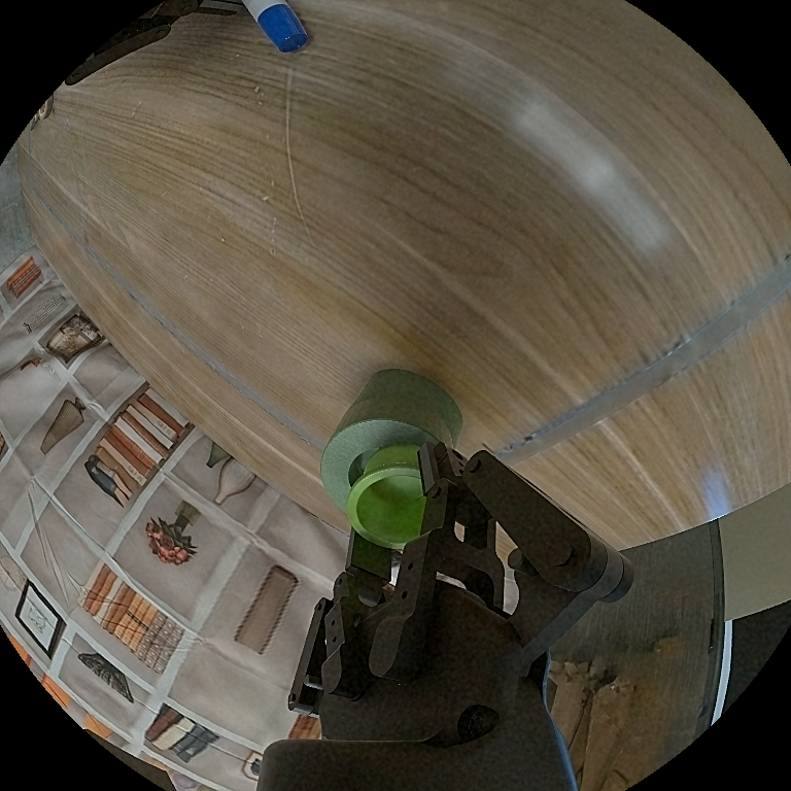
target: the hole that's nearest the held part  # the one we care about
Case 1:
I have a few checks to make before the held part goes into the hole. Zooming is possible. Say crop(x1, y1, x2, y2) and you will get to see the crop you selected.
crop(310, 360, 500, 550)
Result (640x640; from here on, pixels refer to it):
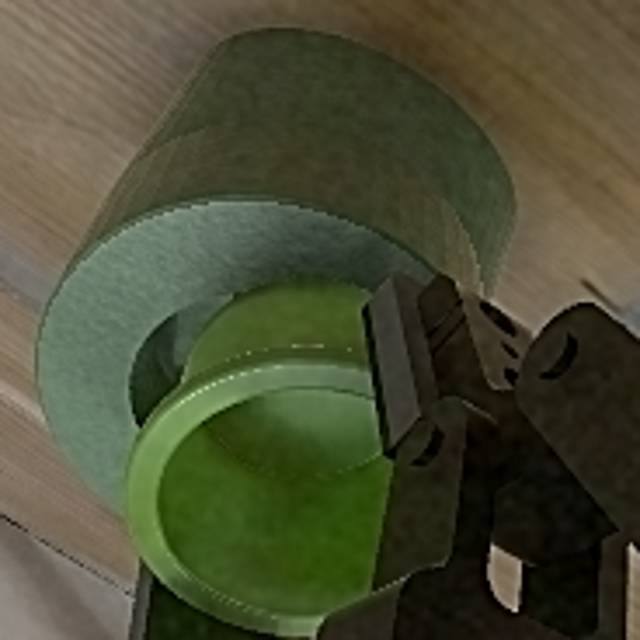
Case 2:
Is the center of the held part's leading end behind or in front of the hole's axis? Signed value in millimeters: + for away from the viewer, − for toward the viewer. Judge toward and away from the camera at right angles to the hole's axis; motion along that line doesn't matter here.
-10.6
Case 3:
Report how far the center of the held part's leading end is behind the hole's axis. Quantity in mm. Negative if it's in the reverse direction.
-10.6
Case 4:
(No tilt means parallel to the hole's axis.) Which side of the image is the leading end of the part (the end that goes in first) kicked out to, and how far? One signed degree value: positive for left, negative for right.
4°
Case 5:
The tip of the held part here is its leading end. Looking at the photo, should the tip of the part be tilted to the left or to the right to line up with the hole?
To the right.
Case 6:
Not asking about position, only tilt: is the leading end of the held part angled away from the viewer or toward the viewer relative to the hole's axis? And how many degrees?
away, 4°
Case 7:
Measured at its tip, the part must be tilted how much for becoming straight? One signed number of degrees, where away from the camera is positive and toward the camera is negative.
-4°
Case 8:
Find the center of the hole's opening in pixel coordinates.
[259, 406]
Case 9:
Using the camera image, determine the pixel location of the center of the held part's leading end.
[306, 381]
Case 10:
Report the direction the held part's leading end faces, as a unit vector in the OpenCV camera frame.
[0.01, -0.32, 0.95]
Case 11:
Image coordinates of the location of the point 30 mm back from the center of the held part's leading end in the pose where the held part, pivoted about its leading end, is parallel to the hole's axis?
[290, 501]
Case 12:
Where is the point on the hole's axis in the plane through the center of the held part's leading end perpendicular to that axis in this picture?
[256, 422]
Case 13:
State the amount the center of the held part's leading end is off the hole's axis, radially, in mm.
12.9 mm
